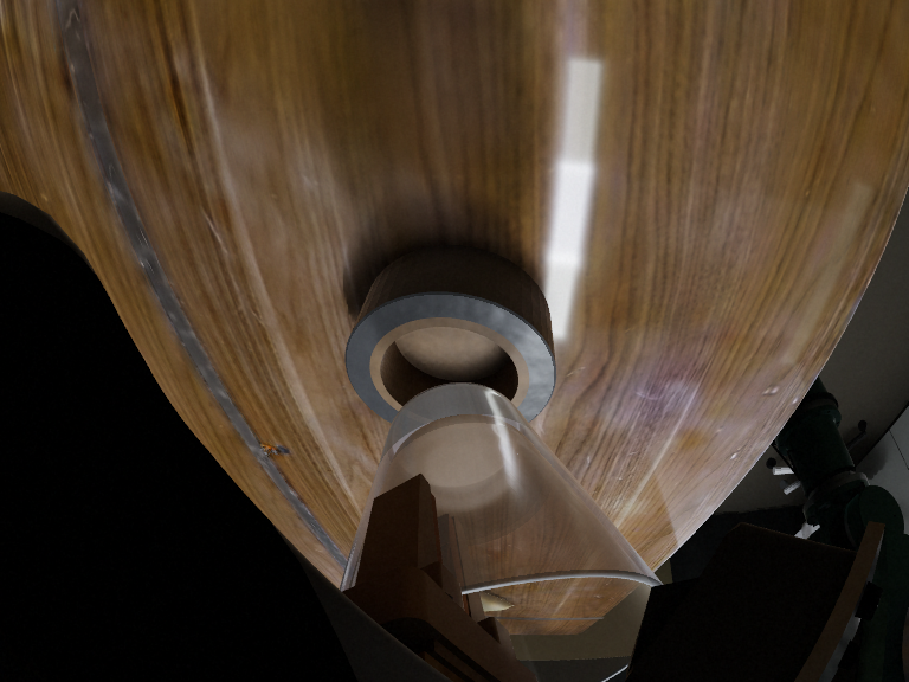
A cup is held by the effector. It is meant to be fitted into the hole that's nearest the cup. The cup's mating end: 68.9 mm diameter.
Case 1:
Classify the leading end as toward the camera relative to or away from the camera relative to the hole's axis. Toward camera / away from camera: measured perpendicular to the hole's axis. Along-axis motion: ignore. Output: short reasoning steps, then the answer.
Leading end at [456, 439], hole at [448, 380]
Gap along the axis ≈ 40.0 mm
Pushed straight in, it lands at [464, 373]
Its miss has a component of 8.7 px toward the camera
Scale that way ≈ 1.36 px/mm
Offset = 8.7 / 1.36 = 6.4 mm
=> Toward

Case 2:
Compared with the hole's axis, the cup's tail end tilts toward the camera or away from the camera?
Toward

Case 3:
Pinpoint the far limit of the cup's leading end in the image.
[452, 489]

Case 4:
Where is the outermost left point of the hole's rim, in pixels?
[380, 370]
